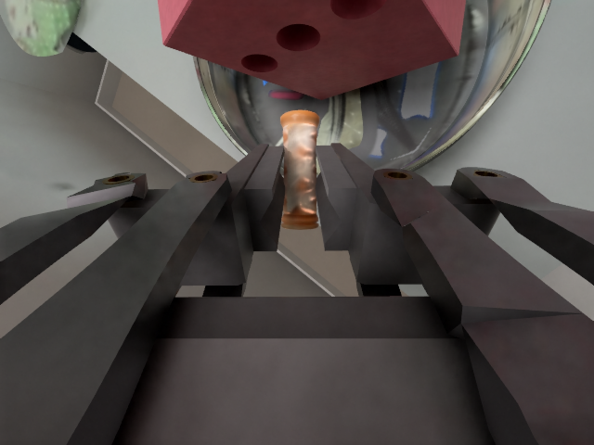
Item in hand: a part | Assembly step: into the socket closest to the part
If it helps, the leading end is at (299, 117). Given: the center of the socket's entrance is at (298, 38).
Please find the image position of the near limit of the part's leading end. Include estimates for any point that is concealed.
(300, 109)
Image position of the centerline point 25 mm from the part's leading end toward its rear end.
(300, 168)
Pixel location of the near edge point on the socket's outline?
(298, 23)
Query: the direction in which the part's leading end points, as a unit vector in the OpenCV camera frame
[0.00, -0.99, -0.11]
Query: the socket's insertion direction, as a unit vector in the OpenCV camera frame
[-0.01, -0.98, -0.21]
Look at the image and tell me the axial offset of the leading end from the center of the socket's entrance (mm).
32.9
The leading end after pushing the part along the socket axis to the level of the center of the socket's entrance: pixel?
(299, 41)
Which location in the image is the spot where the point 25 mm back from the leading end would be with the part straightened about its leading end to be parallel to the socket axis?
(300, 169)
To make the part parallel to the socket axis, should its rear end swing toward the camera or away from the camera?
away
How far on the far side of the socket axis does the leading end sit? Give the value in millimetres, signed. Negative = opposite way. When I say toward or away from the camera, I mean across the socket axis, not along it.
1.8
